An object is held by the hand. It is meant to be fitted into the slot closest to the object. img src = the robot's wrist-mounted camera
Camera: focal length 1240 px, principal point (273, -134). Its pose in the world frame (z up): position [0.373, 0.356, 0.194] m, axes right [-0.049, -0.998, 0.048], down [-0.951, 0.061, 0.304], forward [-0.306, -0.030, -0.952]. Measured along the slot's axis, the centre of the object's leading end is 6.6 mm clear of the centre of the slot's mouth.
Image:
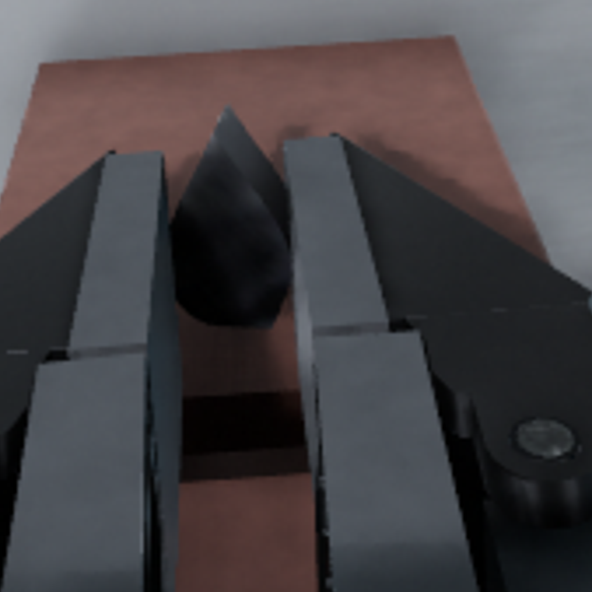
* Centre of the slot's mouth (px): (241, 421)
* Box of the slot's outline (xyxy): [159, 387, 325, 457]
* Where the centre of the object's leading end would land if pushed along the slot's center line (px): (239, 361)

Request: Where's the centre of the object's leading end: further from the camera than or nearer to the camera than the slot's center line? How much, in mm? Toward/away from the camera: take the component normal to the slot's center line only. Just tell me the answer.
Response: Further, 9.2 mm

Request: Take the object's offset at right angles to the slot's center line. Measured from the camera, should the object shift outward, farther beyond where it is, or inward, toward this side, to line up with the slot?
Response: Inward

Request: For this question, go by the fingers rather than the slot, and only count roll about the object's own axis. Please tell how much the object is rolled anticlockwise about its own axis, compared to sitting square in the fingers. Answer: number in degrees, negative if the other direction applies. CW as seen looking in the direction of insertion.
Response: -17

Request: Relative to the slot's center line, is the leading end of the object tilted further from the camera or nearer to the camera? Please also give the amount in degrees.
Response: Further, 5°

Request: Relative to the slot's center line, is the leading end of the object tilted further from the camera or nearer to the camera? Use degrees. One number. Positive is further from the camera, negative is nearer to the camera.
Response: 5

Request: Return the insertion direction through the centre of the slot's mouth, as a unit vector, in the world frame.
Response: [-1.00, 0.00, 0.00]

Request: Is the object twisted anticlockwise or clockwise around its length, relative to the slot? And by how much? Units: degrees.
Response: Clockwise, 16°

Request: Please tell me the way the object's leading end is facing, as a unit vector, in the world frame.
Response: [-1.00, 0.02, -0.09]

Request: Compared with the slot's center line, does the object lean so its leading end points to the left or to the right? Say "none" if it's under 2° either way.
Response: none
